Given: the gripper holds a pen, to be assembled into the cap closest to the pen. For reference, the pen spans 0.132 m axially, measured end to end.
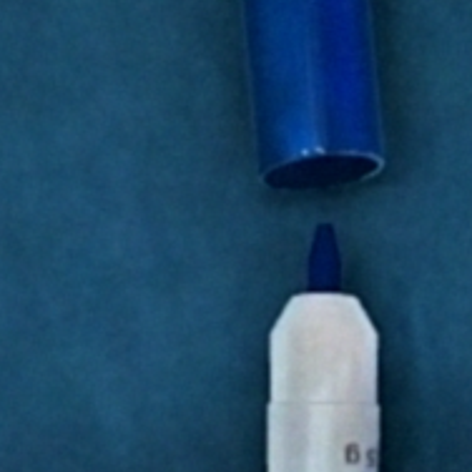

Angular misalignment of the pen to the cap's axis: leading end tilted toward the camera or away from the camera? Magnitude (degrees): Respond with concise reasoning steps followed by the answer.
If it were straight, the pen would be seen about 79° from end-on
It's seen about 78° from end-on
Its tail end leans 79 - 78 = 1° toward the camera, so its leading end points away from the camera
Final answer: Away, 1°
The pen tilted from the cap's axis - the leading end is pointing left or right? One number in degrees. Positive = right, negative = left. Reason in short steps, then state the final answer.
Leading end at x=324, y=225
20 mm back along its center line: x=323, y=404
If it were straight, that would be at x=342, y=403
The difference has a component of 18.7 px left
At about 7.92 px/mm, that's 18.7 / 7.92 = 2.4 mm
Its tail end leans asin(2.4 / 20) = 7° that way, so its leading end points right
Final answer: 7
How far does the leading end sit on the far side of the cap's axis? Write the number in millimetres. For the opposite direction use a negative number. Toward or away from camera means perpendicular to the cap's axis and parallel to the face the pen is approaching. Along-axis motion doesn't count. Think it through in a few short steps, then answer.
Leading end at x=324, y=225, cap at x=321, y=172
Gap along the axis ≈ 5.5 mm
Pushed straight in, it lands at x=319, y=172
Its miss has a component of 0.3 px toward the camera
Scale that way ≈ 2.34 px/mm
Offset = 0.3 / 2.34 = 0.1 mm
Final answer: -0.1
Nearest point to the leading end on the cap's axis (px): x=326, y=225
